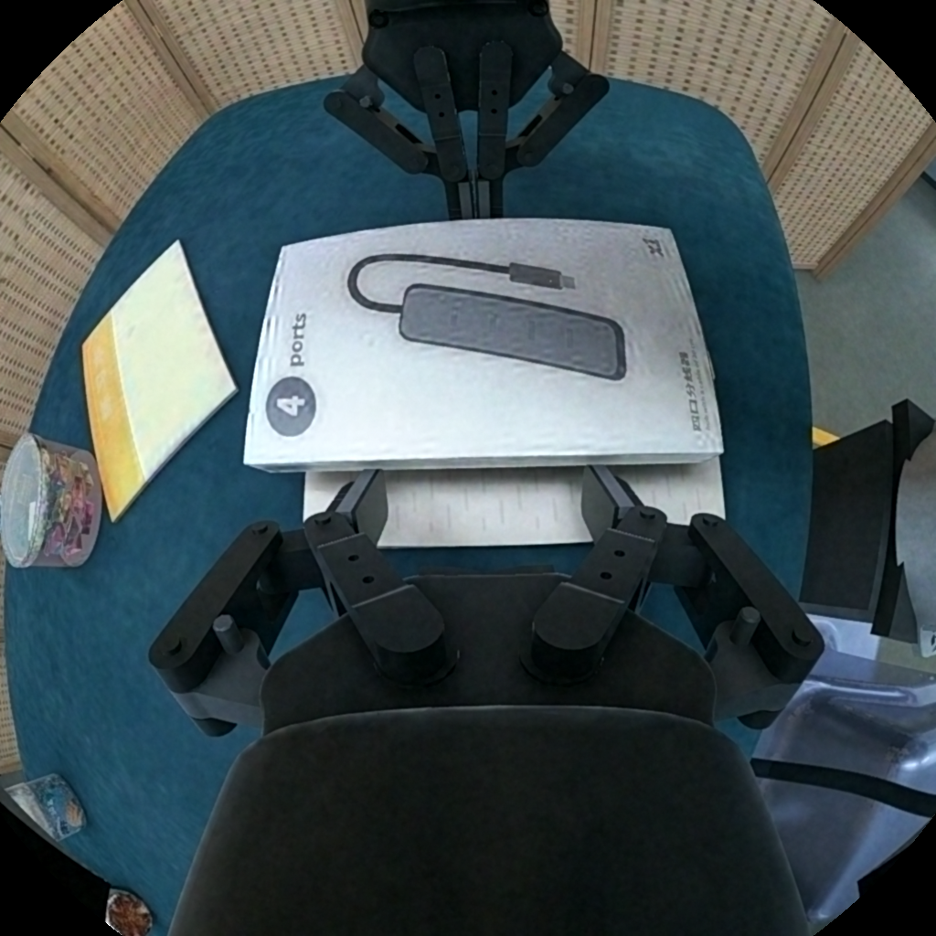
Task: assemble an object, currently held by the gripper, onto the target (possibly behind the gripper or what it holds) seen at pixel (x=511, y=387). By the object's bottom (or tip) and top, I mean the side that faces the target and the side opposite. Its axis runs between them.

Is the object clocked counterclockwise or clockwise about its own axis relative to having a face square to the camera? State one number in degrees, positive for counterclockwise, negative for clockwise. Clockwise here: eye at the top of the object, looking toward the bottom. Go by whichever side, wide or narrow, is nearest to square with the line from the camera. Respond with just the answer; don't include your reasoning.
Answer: -1

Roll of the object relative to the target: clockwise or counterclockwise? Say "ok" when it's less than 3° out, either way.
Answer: ok

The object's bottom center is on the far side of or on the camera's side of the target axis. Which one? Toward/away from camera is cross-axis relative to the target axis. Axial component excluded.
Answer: far side

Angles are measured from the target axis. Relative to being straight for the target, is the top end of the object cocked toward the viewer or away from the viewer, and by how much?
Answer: Toward the viewer, 2°

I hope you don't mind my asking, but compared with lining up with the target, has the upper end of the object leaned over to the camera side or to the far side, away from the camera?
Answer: Camera side
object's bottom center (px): [484, 342]
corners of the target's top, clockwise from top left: [326, 287], [678, 272], [728, 530], [301, 545]
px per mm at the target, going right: 2.1
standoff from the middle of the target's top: 25 mm
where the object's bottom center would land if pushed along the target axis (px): [487, 367]
